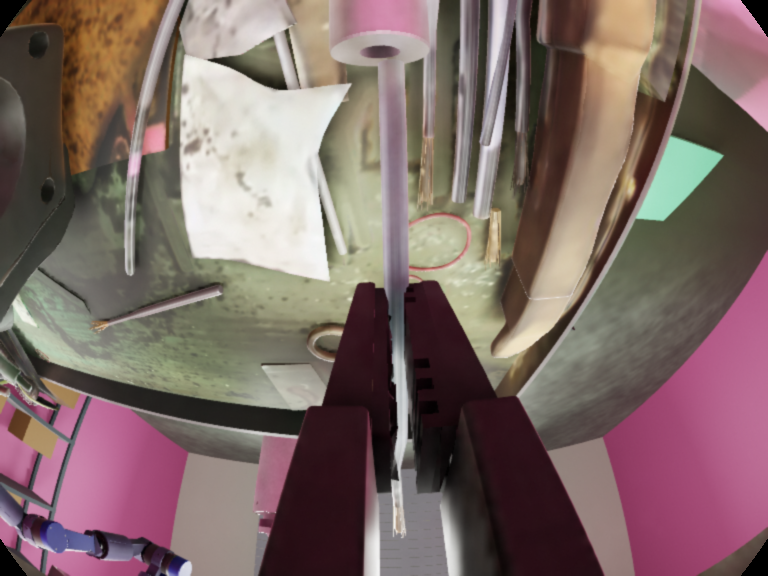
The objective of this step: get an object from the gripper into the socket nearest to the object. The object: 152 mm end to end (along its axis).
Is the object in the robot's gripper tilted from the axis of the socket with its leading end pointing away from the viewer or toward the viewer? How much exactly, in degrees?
away, 1 deg
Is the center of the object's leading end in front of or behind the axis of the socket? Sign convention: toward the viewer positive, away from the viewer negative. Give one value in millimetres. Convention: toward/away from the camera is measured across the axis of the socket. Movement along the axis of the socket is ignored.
-1.6
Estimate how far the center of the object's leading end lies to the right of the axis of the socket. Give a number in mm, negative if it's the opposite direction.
+1.9
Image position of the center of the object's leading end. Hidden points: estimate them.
(391, 63)
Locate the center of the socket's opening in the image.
(379, 52)
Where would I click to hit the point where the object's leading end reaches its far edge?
(390, 67)
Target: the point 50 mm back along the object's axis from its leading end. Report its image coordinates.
(398, 314)
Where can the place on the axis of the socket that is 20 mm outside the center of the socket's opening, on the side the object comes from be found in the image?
(383, 155)
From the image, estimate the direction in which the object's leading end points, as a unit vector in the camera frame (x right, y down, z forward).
[-0.03, -0.93, -0.36]
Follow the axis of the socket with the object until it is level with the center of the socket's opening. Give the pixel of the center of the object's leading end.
(390, 54)
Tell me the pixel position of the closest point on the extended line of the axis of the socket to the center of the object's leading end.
(380, 61)
